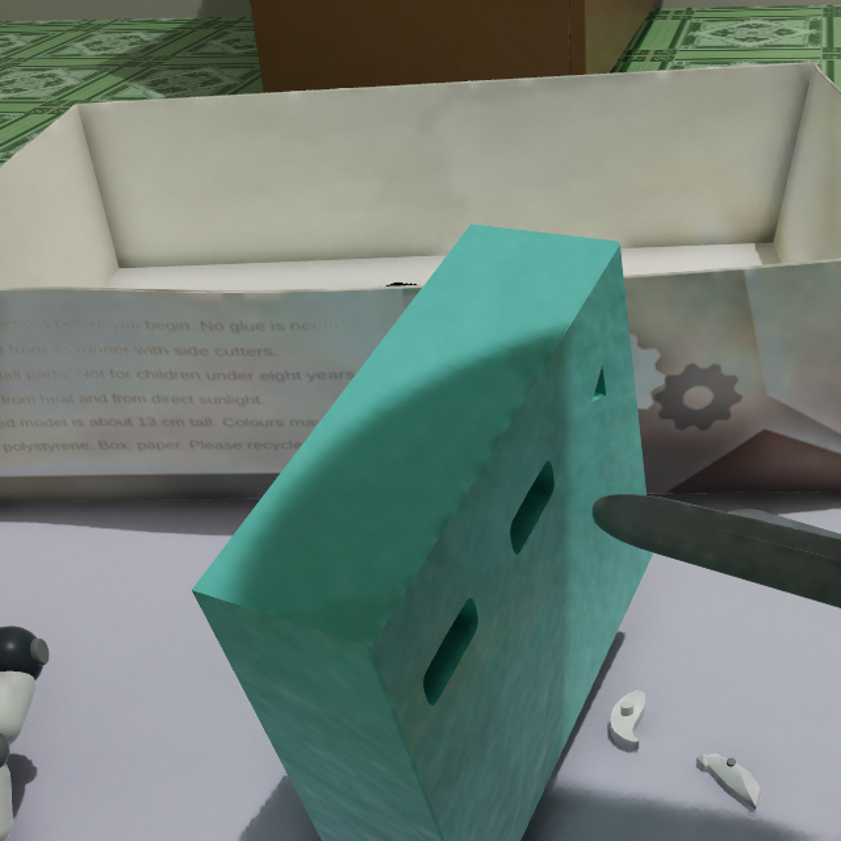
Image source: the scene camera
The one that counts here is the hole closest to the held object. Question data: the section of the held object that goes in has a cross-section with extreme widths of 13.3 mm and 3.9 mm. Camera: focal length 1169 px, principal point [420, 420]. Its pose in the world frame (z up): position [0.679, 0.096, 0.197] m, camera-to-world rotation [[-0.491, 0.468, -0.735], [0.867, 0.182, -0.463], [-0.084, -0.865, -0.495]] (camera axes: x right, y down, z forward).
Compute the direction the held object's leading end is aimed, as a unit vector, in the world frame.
[0.00, -1.00, 0.04]
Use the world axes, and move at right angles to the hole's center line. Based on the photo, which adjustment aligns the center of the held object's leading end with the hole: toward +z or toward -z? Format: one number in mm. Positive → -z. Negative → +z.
+5
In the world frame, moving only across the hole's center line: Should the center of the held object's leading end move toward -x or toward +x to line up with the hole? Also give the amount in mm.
-x, 3 mm
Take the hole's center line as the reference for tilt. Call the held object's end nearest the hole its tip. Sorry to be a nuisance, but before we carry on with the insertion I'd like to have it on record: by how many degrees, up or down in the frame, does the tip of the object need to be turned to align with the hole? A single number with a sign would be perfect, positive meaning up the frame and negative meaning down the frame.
-2°
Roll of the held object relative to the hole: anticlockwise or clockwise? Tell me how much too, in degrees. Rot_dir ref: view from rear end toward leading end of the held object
clockwise, 15°
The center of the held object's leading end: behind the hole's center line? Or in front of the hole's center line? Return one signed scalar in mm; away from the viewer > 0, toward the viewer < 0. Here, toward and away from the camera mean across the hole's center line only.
-5
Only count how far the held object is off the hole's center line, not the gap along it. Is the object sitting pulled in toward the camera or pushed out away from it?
Pulled in toward the camera, 5 mm.
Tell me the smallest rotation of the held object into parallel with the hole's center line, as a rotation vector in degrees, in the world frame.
[2, 0, 0]
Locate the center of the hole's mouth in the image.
[532, 506]
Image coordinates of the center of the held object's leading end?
[593, 507]
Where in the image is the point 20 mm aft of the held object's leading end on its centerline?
[708, 537]
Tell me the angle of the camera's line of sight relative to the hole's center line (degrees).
69°
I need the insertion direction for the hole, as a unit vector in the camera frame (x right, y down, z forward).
[-0.87, -0.18, 0.46]
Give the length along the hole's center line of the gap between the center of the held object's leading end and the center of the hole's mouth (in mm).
13 mm
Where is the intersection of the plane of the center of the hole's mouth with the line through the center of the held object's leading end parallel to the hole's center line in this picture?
[525, 491]
